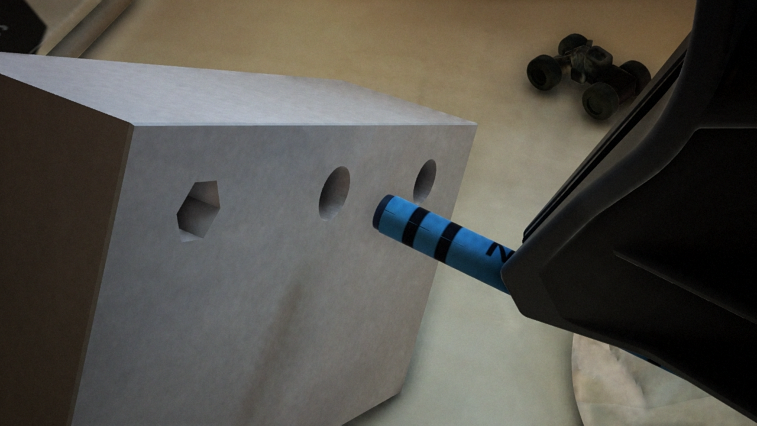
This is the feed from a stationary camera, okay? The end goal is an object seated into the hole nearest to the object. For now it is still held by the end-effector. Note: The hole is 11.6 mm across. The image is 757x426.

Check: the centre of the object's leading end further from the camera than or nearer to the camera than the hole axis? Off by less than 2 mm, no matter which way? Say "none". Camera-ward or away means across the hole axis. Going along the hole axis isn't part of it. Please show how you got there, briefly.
Leading end at (380, 210), hole at (334, 193)
Gap along the axis ≈ 10.8 mm
Pushed straight in, it lands at (334, 193)
Its miss has a component of 0.6 px nearer to the camera
Scale that way ≈ 2.22 px/mm
Offset = 0.6 / 2.22 = 0.3 mm
Answer: none

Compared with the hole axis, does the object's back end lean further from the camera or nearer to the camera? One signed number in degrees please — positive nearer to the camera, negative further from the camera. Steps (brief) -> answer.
If it were straight, the object would be seen about 67° from end-on
It's seen about 73° from end-on
Its back end leans 73 - 67 = 6° further from the camera, so its leading end points nearer to the camera
Answer: -6
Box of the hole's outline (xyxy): [318, 166, 350, 221]
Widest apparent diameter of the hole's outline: 58 px
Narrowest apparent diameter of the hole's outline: 25 px
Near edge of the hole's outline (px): (322, 189)
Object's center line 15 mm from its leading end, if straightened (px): (448, 236)
